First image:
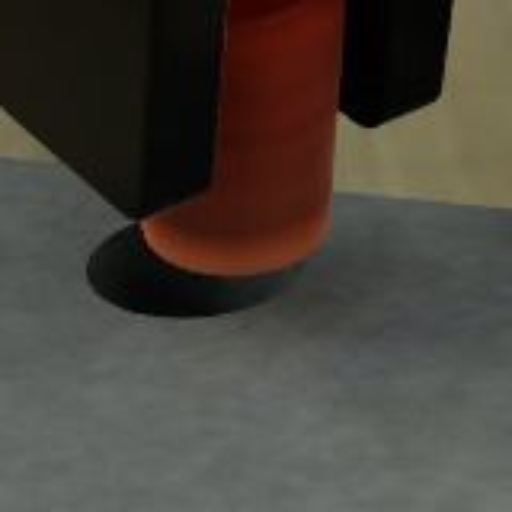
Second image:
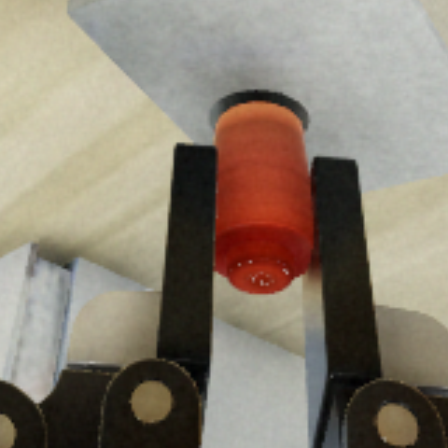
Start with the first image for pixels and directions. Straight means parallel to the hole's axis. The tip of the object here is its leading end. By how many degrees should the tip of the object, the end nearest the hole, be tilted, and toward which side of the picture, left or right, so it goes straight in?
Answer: 2° to the right
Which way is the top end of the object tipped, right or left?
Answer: It's tipped right.
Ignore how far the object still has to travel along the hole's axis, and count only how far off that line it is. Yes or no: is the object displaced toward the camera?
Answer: Yes
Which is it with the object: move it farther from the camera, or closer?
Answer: Move it farther from the camera, 4.6 mm.
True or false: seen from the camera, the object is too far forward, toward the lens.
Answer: True
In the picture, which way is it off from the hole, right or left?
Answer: right
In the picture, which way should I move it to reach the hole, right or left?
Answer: left
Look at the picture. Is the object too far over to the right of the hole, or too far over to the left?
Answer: right
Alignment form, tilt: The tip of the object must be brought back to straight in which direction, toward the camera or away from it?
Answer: The tip must be brought back 4° toward the camera.
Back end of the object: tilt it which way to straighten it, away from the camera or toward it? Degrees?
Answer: Away from the camera, 4°
